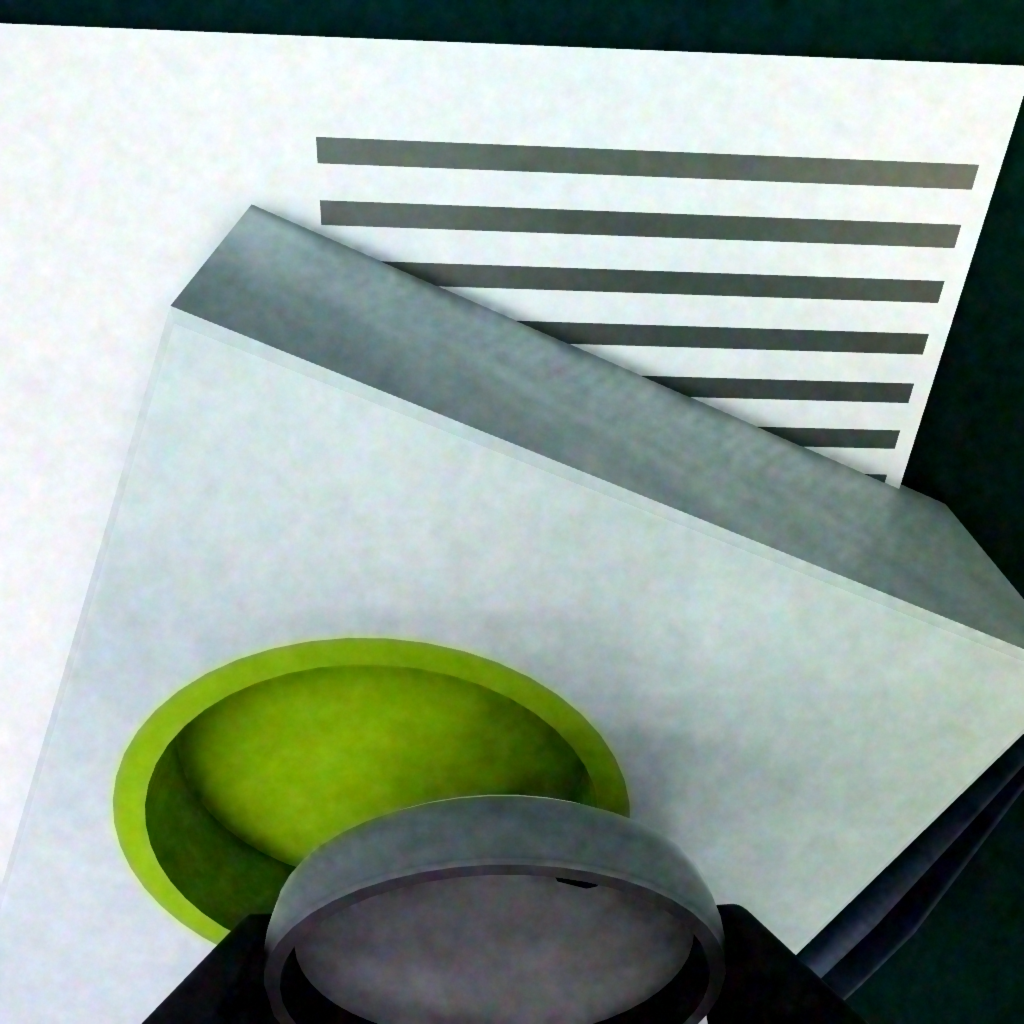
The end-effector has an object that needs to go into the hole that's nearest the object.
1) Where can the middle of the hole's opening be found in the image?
[376, 835]
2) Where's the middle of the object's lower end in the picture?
[494, 910]
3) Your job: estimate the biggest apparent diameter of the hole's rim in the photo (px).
456 px
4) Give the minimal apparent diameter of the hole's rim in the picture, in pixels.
301 px
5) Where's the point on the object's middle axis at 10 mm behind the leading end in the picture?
[496, 1002]
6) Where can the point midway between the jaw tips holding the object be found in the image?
[496, 953]
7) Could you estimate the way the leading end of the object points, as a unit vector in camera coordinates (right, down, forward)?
[-0.03, -0.61, 0.79]
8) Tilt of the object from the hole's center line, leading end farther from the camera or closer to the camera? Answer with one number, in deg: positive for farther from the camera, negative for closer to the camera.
-6
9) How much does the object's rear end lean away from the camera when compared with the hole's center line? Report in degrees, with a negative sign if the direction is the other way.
6
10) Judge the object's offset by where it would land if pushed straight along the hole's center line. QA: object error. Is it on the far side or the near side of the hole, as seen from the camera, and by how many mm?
Near side, 1.4 mm
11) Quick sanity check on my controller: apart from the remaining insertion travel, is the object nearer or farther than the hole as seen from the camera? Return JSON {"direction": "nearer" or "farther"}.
{"direction": "nearer"}
